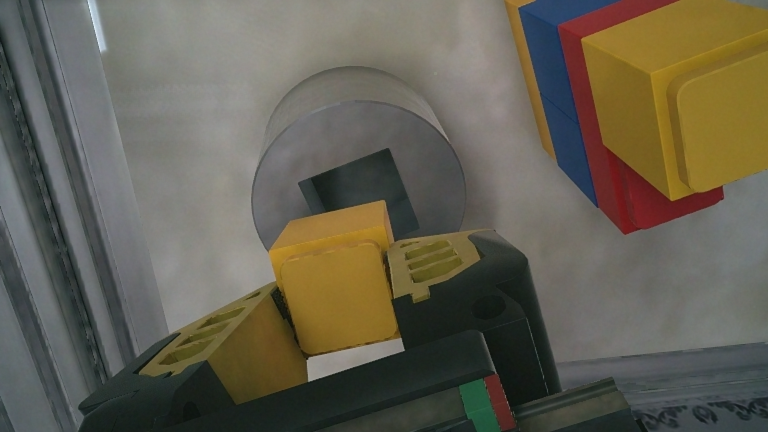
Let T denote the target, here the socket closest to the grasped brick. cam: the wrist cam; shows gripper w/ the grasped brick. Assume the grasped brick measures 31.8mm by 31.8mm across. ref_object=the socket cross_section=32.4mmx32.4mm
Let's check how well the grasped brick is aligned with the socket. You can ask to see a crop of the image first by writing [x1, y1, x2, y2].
[150, 30, 540, 420]
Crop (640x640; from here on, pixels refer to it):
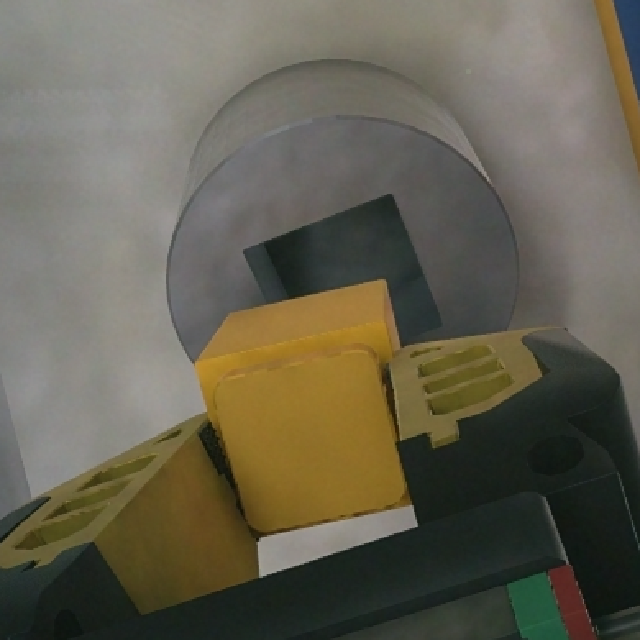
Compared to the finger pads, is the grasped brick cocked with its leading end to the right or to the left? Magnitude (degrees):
1° left
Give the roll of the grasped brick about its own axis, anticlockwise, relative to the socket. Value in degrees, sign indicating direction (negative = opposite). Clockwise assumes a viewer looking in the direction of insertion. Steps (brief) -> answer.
Across its leading end, its midline runs from (248, 388) to (402, 354)
Matched to the socket, that would run from (251, 399) to (399, 344)
So it's rolled about 8° clockwise
Answer: -8
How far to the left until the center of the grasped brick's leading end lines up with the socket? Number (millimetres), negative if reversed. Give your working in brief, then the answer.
Leading end at (325, 371), socket at (345, 288)
Gap along the axis ≈ 13.1 mm
Pushed straight in, it lands at (322, 340)
Its miss has a component of 28.5 px to the left
Scale that way ≈ 4.79 px/mm
Offset = 28.5 / 4.79 = 5.9 mm
Answer: -5.9
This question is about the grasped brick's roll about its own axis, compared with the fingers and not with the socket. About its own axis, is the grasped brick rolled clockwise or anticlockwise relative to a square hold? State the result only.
Clockwise
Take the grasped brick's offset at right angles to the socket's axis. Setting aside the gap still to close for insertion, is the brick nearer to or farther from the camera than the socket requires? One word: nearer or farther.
farther
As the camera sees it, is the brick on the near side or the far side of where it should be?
the far side
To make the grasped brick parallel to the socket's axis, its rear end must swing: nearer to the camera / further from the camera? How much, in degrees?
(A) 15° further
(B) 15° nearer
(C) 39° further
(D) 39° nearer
A
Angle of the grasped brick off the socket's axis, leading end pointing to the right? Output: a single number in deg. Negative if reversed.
+4
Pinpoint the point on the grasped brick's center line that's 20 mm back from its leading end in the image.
(319, 401)
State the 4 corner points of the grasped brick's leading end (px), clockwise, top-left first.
(228, 313), (385, 278), (419, 428), (267, 461)
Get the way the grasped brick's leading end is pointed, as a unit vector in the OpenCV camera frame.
[0.00, -0.20, 0.98]
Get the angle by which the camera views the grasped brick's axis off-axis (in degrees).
16
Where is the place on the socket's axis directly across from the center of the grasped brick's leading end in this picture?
(349, 317)
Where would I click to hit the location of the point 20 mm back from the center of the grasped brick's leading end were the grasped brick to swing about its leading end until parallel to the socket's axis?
(329, 426)
